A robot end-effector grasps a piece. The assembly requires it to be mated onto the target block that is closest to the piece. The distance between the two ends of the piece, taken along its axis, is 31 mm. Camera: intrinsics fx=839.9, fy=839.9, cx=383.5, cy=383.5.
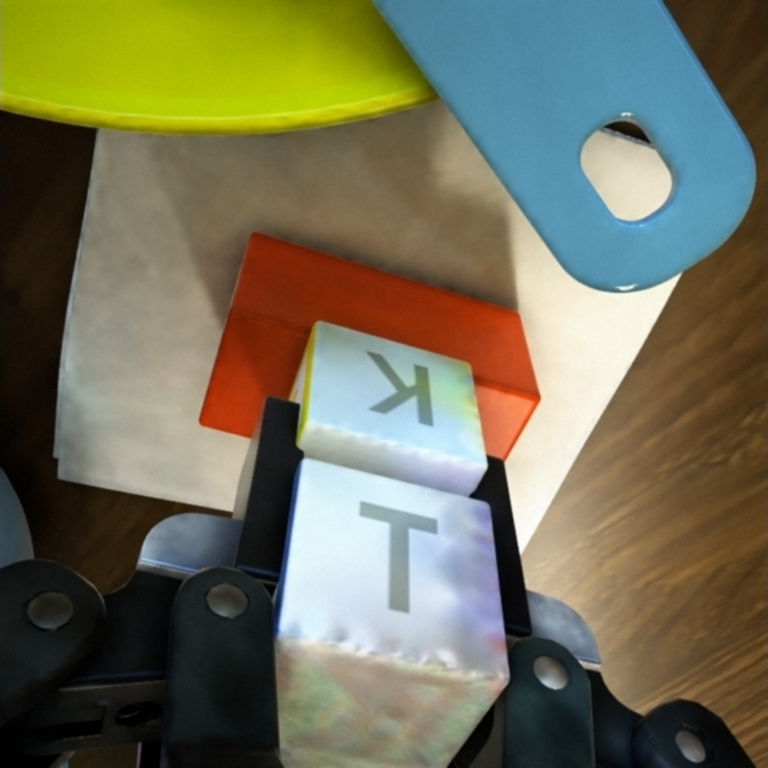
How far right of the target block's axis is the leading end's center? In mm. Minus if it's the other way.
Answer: 0
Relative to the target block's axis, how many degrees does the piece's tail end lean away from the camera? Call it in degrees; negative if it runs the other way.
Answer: 0
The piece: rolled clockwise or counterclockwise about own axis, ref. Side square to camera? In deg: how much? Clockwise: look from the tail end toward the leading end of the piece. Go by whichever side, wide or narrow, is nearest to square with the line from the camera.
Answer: 16 degrees clockwise
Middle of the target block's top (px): x=370, y=509
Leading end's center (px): x=368, y=542
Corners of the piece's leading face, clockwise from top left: x=302, y=451, x=492, y=500, x=423, y=618, x=254, y=580
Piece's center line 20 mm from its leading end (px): x=363, y=650
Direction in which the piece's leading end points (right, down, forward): [0.01, -0.60, 0.80]
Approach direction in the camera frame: [0.00, -0.60, 0.80]
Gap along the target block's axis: 5 mm
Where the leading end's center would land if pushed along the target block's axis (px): x=368, y=519
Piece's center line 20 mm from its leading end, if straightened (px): x=366, y=650
